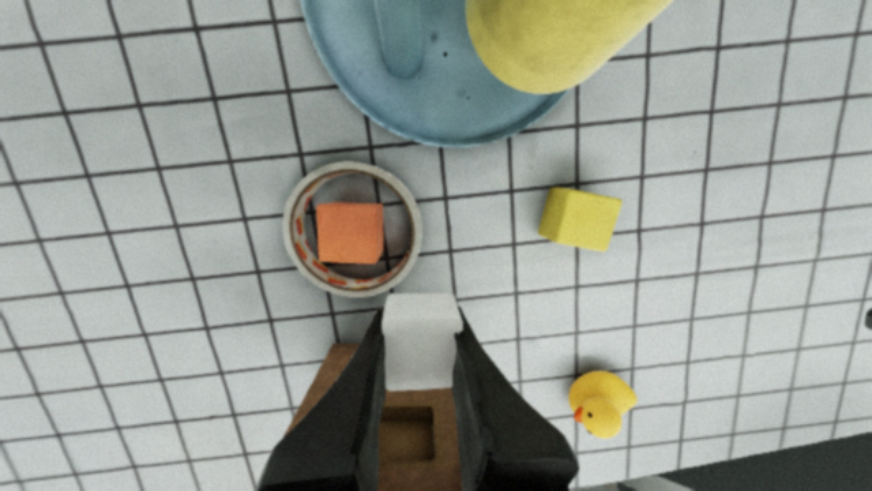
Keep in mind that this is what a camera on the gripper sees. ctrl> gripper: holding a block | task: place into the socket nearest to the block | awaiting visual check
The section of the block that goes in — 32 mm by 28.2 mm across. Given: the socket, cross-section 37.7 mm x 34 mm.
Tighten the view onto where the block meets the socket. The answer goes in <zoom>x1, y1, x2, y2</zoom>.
<zoom>320, 211, 600, 491</zoom>
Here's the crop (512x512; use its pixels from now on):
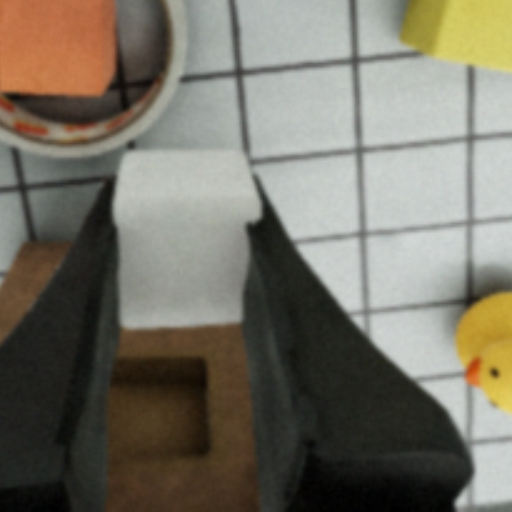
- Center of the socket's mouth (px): (140,402)
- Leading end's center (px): (186,289)
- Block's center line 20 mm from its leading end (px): (186,219)
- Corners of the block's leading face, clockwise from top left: (128,257), (241,253), (255,327), (118,333)
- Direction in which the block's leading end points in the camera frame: [-0.01, 0.96, 0.28]
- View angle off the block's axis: 51 deg
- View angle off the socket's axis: 45 deg
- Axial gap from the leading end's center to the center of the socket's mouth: 3.89 cm
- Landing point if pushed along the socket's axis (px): (185,418)
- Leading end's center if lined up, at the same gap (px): (138,277)

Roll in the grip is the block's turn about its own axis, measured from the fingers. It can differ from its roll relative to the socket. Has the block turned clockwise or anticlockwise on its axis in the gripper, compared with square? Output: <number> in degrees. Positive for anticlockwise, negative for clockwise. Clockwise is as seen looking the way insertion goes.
1

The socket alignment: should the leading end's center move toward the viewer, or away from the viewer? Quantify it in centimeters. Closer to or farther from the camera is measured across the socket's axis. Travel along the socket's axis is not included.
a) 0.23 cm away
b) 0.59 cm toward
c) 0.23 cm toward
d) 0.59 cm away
d

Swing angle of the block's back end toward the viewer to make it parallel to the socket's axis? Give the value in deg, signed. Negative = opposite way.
-4

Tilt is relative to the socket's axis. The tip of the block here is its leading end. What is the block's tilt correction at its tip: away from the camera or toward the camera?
The tip needs 4° toward the camera.

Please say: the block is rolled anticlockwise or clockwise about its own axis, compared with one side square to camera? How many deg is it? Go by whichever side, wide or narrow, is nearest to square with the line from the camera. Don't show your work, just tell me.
Anticlockwise, 1 deg

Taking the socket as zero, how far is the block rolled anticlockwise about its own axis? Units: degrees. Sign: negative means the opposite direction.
1
